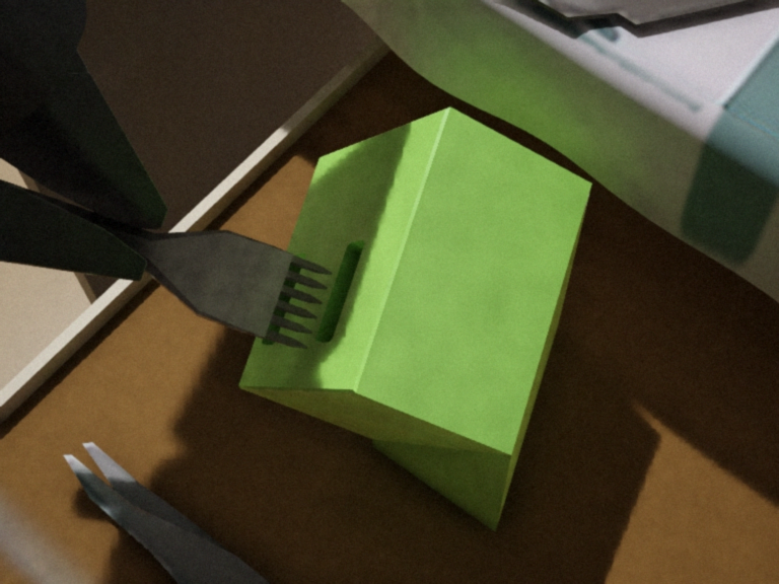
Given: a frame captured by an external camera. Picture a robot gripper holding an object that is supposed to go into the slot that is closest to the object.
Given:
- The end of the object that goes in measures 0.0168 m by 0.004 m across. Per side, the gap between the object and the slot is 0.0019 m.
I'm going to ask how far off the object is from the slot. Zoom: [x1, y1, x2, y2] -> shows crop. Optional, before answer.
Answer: [50, 140, 380, 470]
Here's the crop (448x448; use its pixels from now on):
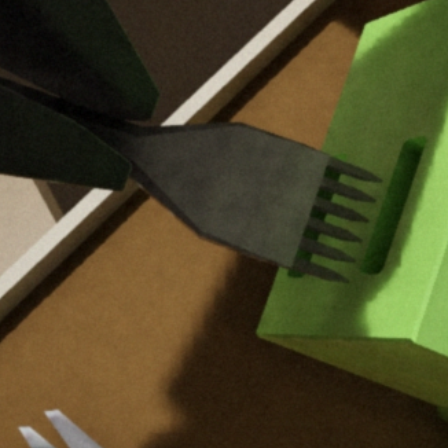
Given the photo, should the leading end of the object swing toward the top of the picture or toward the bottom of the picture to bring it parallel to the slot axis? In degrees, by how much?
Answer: Down, 4 deg
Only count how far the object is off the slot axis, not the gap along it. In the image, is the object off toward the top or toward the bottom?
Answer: Bottom
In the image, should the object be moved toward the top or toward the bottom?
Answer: Top
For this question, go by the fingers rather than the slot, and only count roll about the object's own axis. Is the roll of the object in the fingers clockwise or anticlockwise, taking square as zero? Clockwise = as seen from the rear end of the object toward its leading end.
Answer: Clockwise
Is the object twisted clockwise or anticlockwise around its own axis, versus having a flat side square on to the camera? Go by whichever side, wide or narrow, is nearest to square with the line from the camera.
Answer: Anticlockwise
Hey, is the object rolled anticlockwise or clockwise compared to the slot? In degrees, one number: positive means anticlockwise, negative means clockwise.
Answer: -3
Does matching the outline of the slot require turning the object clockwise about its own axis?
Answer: No
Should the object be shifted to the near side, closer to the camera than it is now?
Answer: No
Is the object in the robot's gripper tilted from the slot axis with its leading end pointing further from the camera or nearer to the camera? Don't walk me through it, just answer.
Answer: Nearer
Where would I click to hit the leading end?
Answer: (365, 231)
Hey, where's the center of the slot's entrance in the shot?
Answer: (393, 205)
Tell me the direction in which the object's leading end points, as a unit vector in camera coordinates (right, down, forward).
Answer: [0.94, 0.33, 0.12]
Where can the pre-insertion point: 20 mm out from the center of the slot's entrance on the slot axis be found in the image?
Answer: (266, 149)
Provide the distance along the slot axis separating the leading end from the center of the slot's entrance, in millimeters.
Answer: 2.9 mm
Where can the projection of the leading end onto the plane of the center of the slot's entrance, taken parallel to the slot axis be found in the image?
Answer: (383, 239)
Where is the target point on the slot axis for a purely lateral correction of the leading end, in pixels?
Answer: (375, 197)
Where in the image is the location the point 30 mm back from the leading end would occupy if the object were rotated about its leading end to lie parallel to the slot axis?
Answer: (167, 146)
